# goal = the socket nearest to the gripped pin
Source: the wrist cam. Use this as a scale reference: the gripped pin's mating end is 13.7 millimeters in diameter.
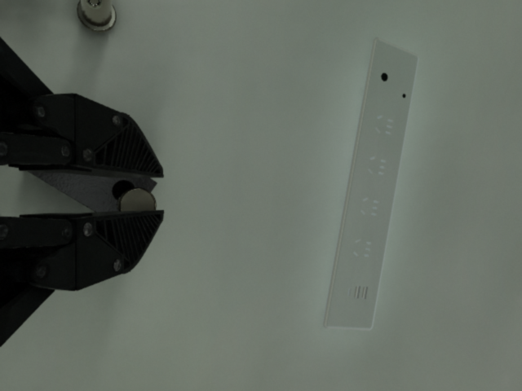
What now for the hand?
Swing the gripped pin's back end 3° down in the image, pivoting on its leading end. Move the gripped pin 2.1 mm left and 8.7 mm up in the image. Then slide it straight in.
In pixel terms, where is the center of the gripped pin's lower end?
x=127, y=204
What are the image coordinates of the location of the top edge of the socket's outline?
x=123, y=180
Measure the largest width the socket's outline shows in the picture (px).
24
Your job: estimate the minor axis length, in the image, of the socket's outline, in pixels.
22
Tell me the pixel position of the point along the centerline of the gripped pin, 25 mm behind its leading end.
x=131, y=204
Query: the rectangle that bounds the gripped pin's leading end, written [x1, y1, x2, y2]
[116, 194, 138, 215]
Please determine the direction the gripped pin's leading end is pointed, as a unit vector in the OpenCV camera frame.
[-0.40, 0.02, 0.91]
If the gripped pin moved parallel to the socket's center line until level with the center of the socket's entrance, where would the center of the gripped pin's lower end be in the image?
x=127, y=204
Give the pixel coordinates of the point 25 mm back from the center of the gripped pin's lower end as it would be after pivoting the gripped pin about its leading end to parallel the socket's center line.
x=130, y=207
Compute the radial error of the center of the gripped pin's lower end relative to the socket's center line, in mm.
9.0
